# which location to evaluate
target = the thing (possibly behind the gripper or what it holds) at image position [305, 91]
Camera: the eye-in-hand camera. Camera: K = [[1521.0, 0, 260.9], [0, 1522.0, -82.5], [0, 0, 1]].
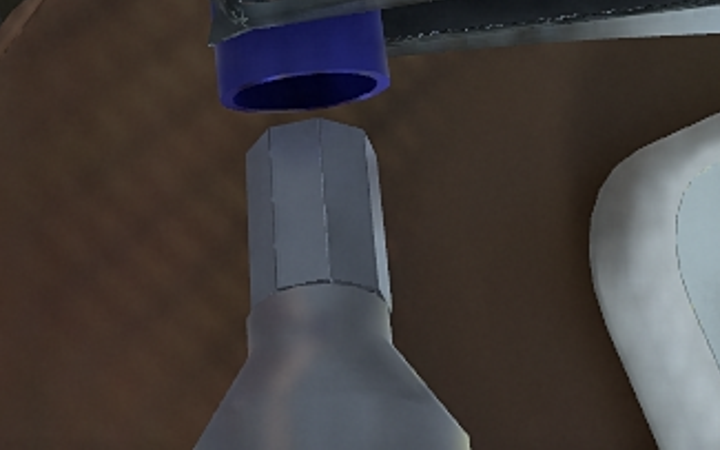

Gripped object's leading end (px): (311, 155)
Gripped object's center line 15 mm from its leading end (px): (320, 283)
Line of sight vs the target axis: 77°
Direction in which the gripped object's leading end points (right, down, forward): [-0.04, -0.74, 0.67]
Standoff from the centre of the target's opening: 5.8 mm
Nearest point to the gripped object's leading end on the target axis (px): (311, 146)
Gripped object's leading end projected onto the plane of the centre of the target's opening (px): (305, 101)
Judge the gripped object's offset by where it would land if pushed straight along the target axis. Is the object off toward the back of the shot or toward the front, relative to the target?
Toward the back
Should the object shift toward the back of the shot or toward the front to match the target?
Toward the front
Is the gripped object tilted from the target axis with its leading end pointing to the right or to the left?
Right
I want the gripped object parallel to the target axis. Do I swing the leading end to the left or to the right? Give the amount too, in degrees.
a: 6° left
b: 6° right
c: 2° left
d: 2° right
c
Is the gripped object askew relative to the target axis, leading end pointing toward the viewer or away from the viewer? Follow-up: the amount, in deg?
Away, 22°
